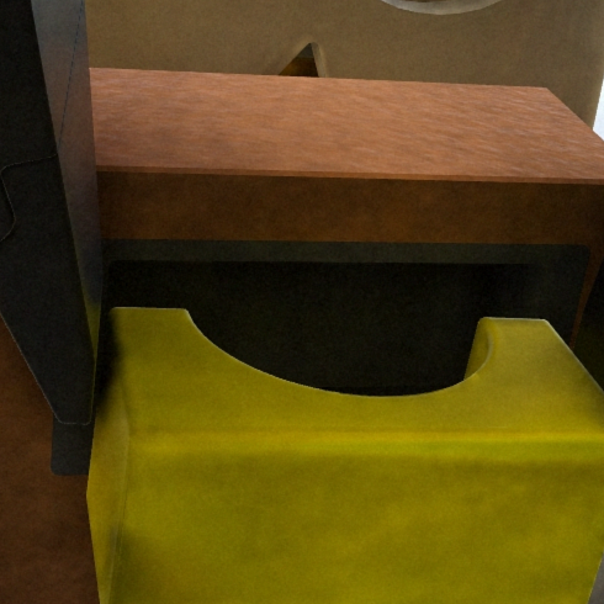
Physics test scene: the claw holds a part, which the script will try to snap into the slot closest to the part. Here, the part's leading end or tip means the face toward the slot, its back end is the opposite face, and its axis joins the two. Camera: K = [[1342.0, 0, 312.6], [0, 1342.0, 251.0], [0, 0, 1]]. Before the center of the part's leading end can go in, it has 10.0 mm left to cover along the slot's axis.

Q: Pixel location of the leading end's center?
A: [319, 404]
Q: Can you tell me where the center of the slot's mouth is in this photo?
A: [322, 359]
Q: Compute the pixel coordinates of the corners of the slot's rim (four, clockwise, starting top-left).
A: [107, 259], [546, 264], [509, 447], [96, 456]
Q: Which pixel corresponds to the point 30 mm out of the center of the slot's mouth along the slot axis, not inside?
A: [373, 482]
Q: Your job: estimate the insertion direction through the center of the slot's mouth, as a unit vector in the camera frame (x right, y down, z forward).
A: [-0.20, -0.43, 0.88]
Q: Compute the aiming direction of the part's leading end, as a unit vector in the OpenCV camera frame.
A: [-0.23, -0.43, 0.88]
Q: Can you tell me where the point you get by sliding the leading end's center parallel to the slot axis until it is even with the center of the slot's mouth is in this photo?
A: [304, 367]
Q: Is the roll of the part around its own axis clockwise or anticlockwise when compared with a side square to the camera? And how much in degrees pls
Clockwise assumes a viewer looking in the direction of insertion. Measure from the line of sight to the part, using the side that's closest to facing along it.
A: 29 degrees clockwise
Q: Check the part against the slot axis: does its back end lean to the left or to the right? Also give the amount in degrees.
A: 1 degree right
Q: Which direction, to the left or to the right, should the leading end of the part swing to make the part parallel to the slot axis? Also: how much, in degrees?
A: 1 degree right
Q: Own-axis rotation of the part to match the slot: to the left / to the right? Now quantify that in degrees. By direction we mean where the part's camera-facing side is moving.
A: 3 degrees left
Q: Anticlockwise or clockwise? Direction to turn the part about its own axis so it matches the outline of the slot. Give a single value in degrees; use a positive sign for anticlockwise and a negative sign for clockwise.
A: 3
